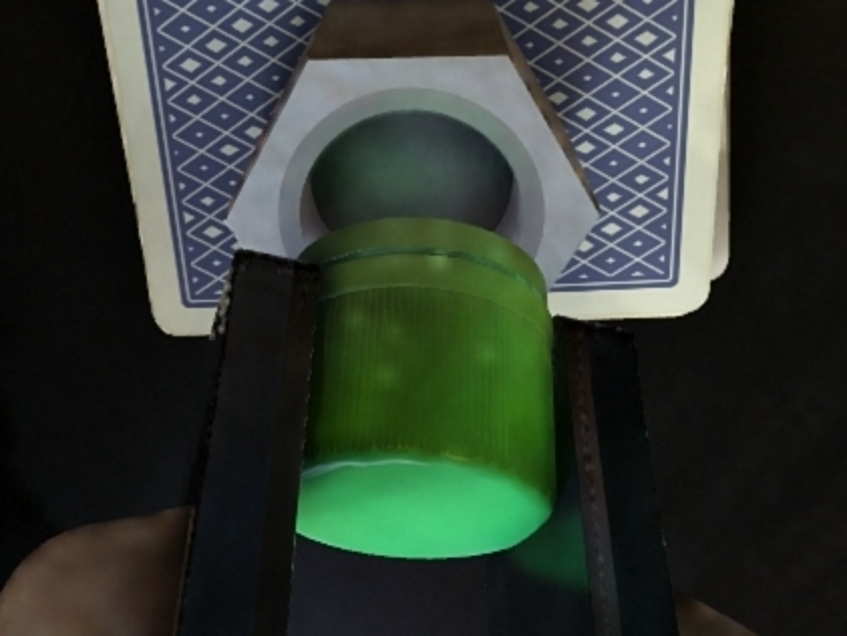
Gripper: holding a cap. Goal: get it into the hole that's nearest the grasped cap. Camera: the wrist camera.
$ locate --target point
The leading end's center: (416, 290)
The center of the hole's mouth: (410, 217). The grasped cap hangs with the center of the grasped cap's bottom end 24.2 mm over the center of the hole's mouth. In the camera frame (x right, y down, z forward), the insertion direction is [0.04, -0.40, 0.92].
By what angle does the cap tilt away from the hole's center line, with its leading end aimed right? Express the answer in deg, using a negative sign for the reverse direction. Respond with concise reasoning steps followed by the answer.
Leading end at (416, 290)
20 mm back along its center line: (408, 487)
If it were straight, that would be at (416, 400)
The difference has a component of 6.9 px left
At about 12.03 px/mm, that's 6.9 / 12.03 = 0.6 mm
Its tail end leans asin(0.6 / 20) = 2° that way, so its leading end points right
Final answer: +2

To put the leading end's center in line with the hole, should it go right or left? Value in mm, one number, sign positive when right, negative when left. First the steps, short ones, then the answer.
Leading end at (416, 290), hole at (410, 217)
Gap along the axis ≈ 24.2 mm
Pushed straight in, it lands at (416, 201)
Its miss has a component of 5.8 px right
Scale that way ≈ 8.41 px/mm
Offset = 5.8 / 8.41 = 0.7 mm
Final answer: -0.7

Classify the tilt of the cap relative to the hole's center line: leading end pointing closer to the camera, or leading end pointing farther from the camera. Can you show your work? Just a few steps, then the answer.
Leading end at (416, 290)
20 mm back along its center line: (408, 487)
If it were straight, that would be at (416, 400)
The difference has a component of 107.8 px farther from the camera
At about 10.11 px/mm, that's 107.8 / 10.11 = 10.7 mm
Its tail end leans asin(10.7 / 20) = 32° that way, so its leading end points closer to the camera
Final answer: closer

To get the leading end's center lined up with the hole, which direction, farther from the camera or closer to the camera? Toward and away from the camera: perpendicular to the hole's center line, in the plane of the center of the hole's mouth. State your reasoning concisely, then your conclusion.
Leading end at (416, 290), hole at (410, 217)
Gap along the axis ≈ 24.2 mm
Pushed straight in, it lands at (416, 201)
Its miss has a component of 16.3 px closer to the camera
Scale that way ≈ 7.83 px/mm
Offset = 16.3 / 7.83 = 2.1 mm
Final answer: farther

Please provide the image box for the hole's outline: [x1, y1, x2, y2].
[299, 109, 522, 317]

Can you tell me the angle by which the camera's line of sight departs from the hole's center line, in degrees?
22°

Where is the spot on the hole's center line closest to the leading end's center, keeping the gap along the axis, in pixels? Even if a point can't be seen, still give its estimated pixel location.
(409, 309)
